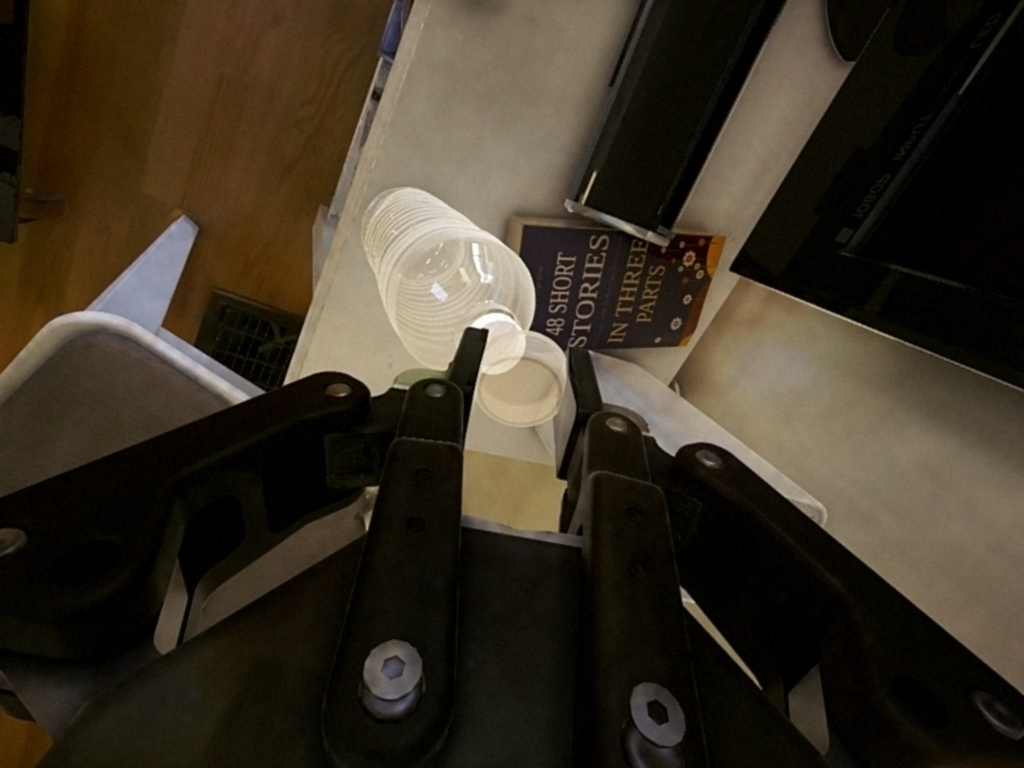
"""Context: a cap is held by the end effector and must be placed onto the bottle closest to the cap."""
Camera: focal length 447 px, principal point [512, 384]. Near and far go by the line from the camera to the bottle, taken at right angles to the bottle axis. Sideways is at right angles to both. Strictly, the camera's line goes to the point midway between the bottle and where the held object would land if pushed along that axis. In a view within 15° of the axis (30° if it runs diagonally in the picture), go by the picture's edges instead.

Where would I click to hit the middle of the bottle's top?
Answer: [498, 348]
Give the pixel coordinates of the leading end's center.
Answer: [521, 370]
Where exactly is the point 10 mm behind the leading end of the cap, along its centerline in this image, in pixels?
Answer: [519, 389]
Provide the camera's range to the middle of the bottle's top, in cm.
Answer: 16.2 cm
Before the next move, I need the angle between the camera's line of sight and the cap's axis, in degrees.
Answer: 34°
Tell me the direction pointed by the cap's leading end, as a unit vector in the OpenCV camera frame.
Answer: [0.07, -0.58, 0.81]
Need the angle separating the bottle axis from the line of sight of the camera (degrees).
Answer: 33°
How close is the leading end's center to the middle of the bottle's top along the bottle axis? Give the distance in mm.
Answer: 28.2 mm
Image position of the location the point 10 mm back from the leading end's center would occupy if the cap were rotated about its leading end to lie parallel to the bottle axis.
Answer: [534, 386]
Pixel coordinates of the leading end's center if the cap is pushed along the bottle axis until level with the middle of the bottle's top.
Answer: [491, 333]
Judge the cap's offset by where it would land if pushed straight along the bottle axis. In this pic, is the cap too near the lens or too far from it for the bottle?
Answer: Too near
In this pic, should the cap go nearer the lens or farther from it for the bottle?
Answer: Farther
